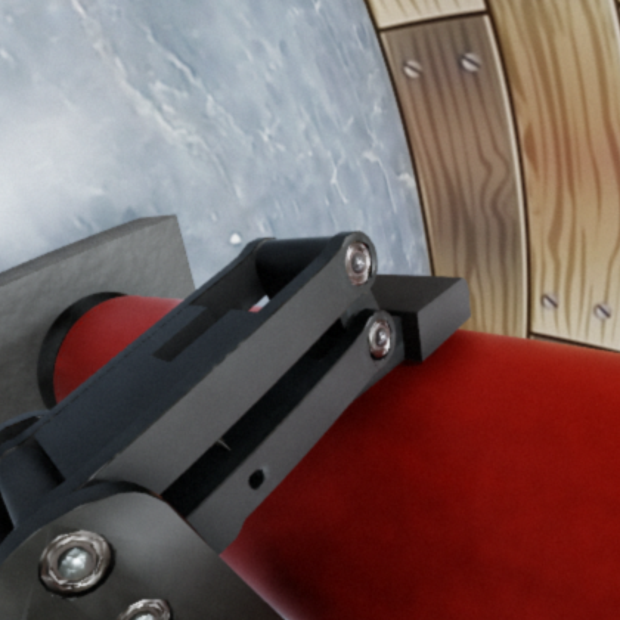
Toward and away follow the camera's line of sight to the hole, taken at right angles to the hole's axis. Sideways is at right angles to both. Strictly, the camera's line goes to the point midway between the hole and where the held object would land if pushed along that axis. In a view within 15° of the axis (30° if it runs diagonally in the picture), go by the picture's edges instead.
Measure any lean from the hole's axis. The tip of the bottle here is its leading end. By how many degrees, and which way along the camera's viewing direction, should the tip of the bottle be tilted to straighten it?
7.2° toward the camera
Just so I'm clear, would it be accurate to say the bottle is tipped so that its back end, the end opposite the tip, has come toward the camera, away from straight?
Yes
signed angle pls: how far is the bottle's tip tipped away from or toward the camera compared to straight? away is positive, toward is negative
+7.2°
